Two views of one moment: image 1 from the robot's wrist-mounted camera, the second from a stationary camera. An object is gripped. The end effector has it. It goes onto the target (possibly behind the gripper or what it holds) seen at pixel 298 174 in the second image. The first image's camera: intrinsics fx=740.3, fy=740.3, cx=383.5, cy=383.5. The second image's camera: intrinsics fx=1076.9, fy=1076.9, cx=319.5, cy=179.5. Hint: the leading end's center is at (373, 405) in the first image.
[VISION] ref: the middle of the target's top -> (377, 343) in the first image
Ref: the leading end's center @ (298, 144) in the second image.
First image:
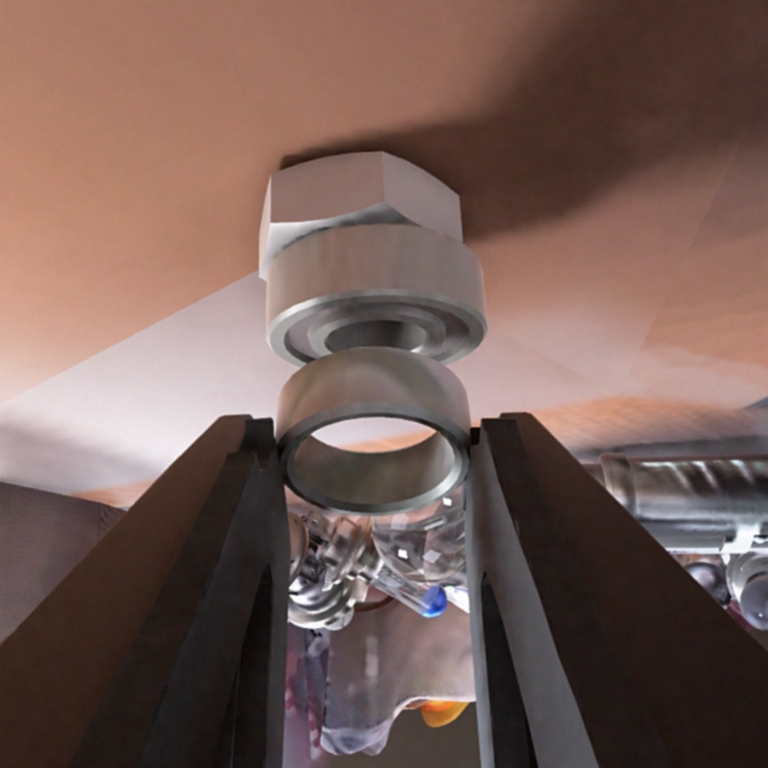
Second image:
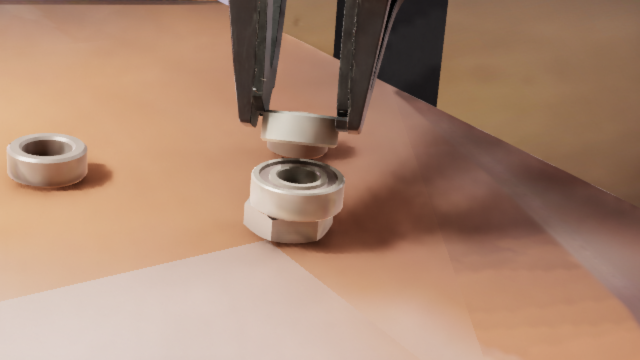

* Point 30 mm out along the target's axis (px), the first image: (384, 672)
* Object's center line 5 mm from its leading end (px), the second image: (300, 122)
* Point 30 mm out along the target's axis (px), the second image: (306, 47)
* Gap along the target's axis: 6.8 mm
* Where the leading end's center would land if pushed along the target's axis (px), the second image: (297, 171)
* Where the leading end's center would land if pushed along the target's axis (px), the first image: (371, 337)

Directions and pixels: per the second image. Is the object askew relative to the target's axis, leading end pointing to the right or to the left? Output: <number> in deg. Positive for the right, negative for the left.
-2

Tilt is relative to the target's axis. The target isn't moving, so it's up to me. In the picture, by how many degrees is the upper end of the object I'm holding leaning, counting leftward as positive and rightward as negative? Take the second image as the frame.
-2°

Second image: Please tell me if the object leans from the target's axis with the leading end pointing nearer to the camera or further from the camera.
Nearer

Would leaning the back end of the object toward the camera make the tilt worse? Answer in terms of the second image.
No

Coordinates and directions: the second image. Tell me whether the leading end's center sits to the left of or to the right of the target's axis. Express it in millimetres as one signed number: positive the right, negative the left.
-0.4

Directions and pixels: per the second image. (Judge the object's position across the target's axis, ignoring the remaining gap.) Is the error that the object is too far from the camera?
Yes

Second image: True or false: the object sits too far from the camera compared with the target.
True

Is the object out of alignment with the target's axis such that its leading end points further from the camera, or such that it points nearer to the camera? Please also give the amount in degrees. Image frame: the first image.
20° further

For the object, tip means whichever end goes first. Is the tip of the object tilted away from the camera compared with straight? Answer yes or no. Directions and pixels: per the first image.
yes

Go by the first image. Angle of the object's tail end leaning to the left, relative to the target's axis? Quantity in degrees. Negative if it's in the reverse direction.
0
